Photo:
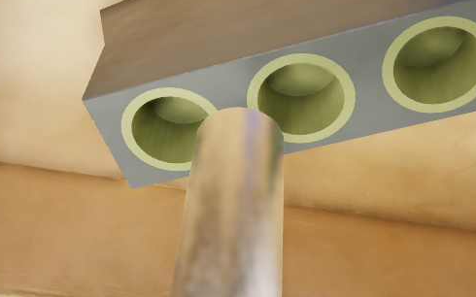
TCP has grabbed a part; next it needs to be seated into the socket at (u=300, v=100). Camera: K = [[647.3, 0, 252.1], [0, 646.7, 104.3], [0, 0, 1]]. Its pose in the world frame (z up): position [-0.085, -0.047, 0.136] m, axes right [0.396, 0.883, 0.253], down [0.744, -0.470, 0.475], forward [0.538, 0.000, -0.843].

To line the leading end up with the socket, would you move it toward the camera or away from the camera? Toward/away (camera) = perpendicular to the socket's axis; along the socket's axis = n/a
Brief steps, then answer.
Leading end at (240, 137), socket at (300, 100)
Gap along the axis ≈ 30.7 mm
Pushed straight in, it lands at (243, 81)
Its miss has a component of 19.6 px toward the camera
Scale that way ≈ 2.47 px/mm
Offset = 19.6 / 2.47 = 7.9 mm
Answer: Away
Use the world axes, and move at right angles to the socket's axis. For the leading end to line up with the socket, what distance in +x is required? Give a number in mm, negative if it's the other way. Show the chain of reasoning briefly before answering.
Move right ≈ 19.2 mm, along [0.38, 0.88, 0.28]
Move away from the camera ≈ 7.9 mm, along [0.93, -0.37, -0.08]
x: 19.2 × 0.38 + 7.9 × 0.93 = 14.6 mm
Answer: 14.6
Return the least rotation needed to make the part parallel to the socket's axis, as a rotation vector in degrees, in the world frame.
[-4, -5, -2]
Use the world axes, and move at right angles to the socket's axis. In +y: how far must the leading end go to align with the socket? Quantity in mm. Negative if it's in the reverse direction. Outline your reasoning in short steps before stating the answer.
Move right ≈ 19.2 mm, along [0.38, 0.88, 0.28]
Move away from the camera ≈ 7.9 mm, along [0.93, -0.37, -0.08]
y: 19.2 × 0.88 + 7.9 × -0.37 = 14.0 mm
Answer: 14.0
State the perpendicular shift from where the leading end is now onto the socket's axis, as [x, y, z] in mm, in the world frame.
[14.5, 14.0, 4.6]
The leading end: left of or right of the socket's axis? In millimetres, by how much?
Left, 19.2 mm
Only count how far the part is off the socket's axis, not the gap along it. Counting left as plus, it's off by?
19.2 mm
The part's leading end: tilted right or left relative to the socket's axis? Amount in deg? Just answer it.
Right, 1 deg
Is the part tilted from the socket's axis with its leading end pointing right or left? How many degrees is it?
Right, 1 deg
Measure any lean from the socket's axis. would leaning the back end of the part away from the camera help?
no
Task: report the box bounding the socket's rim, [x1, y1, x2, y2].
[257, 63, 344, 134]
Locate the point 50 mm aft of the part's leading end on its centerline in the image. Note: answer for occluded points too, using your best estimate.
(227, 283)
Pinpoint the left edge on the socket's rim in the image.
(257, 100)
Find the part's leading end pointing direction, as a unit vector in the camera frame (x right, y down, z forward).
[0.05, -0.66, 0.75]
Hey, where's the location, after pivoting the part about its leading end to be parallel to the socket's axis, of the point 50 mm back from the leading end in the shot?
(232, 268)
